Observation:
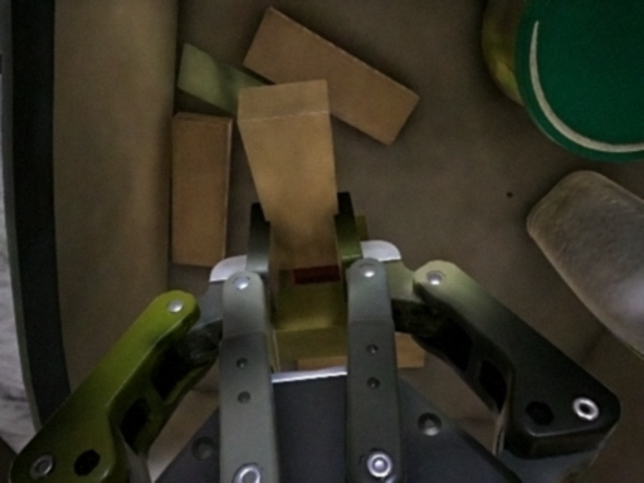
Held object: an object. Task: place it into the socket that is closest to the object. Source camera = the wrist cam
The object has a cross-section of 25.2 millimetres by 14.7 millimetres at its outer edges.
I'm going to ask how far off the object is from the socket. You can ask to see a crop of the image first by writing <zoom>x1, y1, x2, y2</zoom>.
<zoom>200, 60, 490, 350</zoom>
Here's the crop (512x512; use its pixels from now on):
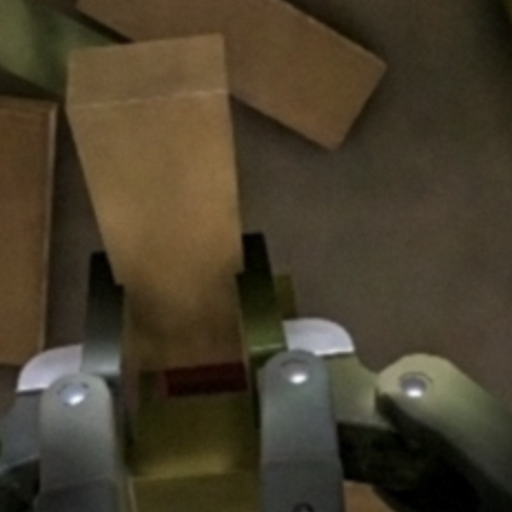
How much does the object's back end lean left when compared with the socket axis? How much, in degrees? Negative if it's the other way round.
2
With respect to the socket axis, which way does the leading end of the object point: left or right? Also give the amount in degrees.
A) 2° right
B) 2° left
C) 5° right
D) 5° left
A
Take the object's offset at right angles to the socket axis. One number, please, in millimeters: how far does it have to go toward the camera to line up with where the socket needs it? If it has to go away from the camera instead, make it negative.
+5.2 mm
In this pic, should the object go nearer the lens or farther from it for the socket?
Nearer
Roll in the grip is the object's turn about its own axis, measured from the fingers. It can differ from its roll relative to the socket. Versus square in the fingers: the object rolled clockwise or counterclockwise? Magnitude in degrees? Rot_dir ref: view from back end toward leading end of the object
Clockwise, 1°
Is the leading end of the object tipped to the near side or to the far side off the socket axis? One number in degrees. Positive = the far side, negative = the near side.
-7
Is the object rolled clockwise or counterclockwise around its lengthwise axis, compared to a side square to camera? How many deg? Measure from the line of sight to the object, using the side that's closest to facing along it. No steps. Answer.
Clockwise, 6°
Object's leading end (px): (194, 340)
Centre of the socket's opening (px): (214, 362)
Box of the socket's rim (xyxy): [156, 328, 274, 397]
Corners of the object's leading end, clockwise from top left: (140, 319), (246, 309), (252, 361), (140, 372)
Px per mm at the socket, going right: 4.4
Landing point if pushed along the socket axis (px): (195, 344)
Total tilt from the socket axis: 7°
